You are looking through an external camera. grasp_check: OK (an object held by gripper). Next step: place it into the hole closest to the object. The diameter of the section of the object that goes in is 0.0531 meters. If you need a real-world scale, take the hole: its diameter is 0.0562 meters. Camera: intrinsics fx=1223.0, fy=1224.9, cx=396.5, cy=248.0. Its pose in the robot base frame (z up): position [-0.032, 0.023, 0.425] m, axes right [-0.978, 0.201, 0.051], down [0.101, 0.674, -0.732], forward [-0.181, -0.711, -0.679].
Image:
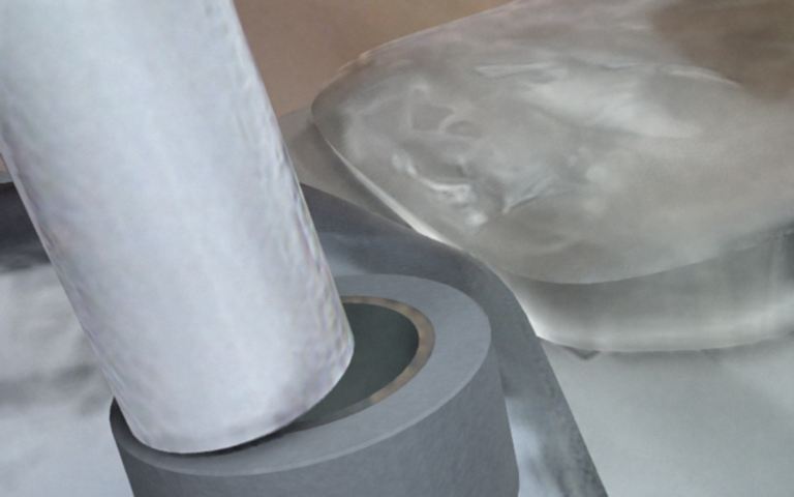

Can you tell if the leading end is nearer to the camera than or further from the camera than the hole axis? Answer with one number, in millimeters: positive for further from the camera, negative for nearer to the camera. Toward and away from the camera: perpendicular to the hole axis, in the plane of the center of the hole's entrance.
-7.6
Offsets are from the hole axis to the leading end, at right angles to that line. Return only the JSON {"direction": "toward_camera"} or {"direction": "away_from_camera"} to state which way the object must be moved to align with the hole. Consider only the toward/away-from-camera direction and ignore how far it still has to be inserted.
{"direction": "away_from_camera"}
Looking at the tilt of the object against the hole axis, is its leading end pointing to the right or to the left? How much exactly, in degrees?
5° right
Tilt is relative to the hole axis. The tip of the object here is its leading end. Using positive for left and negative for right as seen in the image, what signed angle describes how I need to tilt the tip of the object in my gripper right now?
5°
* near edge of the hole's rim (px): (318, 417)
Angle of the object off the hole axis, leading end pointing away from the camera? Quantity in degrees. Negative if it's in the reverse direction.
3
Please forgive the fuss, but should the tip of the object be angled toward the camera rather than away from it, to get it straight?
Yes
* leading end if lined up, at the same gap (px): (296, 348)
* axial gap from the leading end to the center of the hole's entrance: 3.1 mm
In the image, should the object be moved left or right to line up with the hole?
Right
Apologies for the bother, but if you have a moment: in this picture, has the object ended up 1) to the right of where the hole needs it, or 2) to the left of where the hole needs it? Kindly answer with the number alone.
2
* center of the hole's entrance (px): (299, 359)
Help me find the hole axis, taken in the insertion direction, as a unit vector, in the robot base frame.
[-0.18, 0.37, -0.91]
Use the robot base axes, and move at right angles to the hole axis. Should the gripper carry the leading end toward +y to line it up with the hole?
no
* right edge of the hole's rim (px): (416, 326)
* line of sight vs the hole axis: 63°
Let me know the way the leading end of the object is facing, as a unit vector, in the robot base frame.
[-0.27, 0.32, -0.91]
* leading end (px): (242, 379)
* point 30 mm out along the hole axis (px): (267, 241)
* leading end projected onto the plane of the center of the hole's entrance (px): (245, 391)
